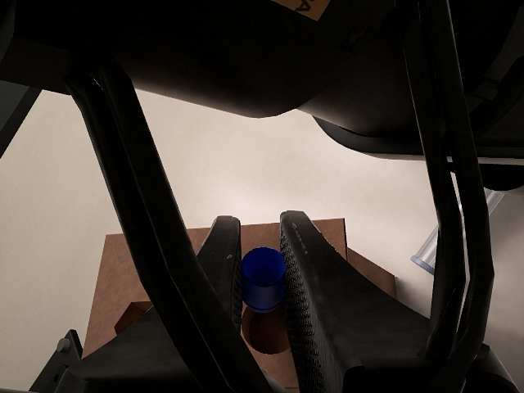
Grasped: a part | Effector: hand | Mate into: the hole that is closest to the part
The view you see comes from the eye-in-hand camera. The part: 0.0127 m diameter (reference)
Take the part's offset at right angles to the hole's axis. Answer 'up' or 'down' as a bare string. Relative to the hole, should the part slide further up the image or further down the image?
down
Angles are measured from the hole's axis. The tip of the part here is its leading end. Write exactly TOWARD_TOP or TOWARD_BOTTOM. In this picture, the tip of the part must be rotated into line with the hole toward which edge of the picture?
TOWARD_TOP
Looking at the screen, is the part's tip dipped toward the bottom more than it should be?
Yes
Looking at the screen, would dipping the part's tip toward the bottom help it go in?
No
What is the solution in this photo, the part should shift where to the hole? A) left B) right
B
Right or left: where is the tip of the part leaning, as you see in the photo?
left
